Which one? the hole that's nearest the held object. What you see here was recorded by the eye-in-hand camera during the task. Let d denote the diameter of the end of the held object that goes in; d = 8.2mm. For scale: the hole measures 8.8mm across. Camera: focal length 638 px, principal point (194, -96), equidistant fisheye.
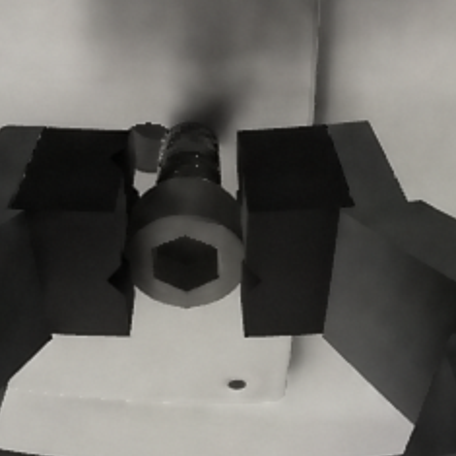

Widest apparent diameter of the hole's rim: 61 px
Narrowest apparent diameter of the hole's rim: 48 px
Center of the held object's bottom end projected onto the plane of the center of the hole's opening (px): (190, 142)
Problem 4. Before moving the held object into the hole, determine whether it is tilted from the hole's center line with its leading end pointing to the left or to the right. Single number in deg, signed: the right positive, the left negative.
-1
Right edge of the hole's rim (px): (181, 153)
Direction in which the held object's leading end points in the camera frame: [0.01, -0.09, 1.00]
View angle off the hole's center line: 36°
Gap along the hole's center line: 0.8 mm
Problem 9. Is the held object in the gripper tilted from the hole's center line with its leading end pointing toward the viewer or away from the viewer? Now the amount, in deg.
8° away
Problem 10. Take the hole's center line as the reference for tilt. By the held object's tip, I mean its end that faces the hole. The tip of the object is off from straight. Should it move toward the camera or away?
toward
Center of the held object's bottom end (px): (190, 145)
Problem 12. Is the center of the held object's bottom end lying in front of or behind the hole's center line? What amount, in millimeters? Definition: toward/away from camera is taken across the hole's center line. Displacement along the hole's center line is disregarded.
2.1 mm in front
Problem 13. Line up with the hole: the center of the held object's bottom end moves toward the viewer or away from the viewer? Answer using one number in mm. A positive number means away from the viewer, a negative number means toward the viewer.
+2.1
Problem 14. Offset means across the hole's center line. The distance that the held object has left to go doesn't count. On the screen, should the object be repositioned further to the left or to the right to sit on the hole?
It should be repositioned further to the left.
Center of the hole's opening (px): (150, 149)
